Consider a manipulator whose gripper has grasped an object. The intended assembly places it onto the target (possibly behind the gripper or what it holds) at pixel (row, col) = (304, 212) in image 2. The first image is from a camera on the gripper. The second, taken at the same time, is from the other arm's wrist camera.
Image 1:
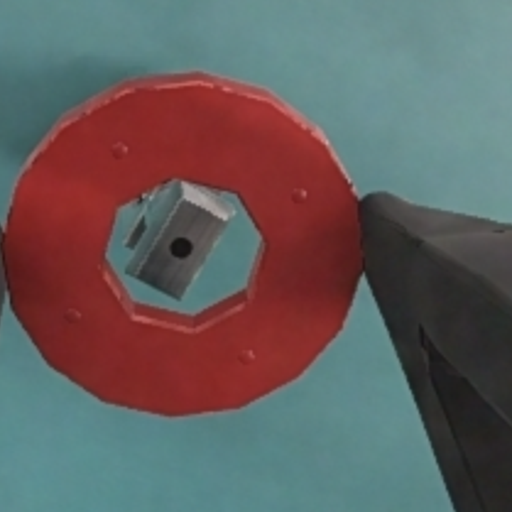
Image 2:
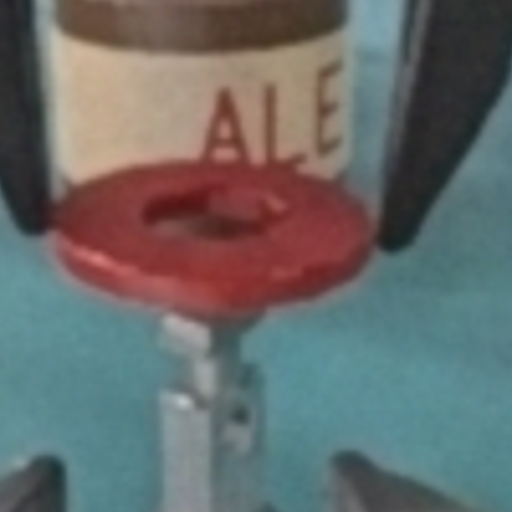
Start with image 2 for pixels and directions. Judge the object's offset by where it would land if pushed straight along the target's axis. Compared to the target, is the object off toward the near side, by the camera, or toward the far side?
Toward the near side, 6 mm.
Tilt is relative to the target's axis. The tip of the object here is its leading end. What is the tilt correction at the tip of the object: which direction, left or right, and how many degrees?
Right, 2°
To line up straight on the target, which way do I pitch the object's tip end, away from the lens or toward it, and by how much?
Away from the lens, 2°
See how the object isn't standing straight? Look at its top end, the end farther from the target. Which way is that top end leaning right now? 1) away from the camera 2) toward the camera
1
